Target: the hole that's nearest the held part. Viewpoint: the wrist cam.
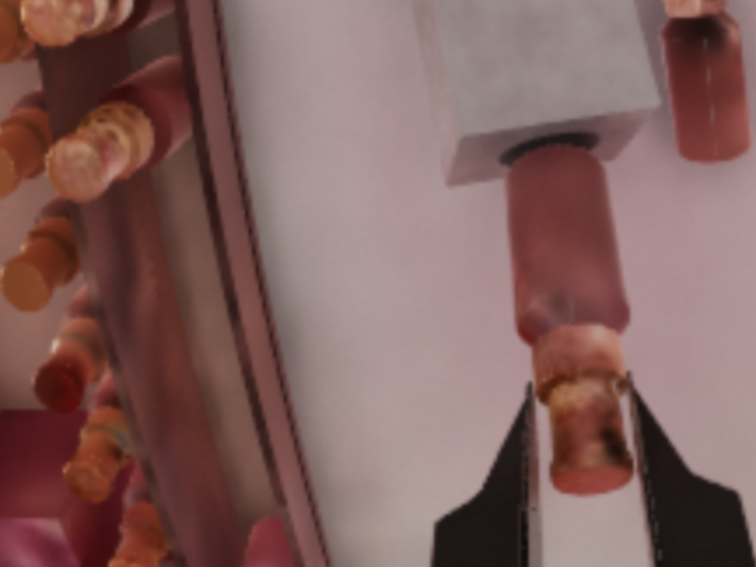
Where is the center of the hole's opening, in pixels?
[549, 150]

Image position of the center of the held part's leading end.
[554, 174]

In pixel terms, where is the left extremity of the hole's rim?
[497, 161]

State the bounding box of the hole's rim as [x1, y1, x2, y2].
[497, 131, 601, 166]

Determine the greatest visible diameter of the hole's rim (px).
106

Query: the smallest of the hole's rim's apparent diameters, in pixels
28

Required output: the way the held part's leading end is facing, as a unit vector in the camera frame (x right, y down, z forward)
[-0.10, -0.75, 0.65]

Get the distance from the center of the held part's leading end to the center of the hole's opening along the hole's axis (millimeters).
5.9

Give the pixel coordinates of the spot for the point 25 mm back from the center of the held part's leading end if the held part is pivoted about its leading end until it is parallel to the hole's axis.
[584, 307]

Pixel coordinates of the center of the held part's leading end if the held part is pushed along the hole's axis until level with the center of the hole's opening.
[548, 144]

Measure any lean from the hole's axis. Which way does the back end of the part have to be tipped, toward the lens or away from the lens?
Away from the lens

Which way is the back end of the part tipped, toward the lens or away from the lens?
Toward the lens

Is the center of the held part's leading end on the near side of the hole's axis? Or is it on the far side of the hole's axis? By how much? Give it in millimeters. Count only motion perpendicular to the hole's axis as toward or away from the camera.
Unclear from this view: somewhere between 11.0 mm to the near side and 0.0 mm. I'd look again from closer, or from another side.
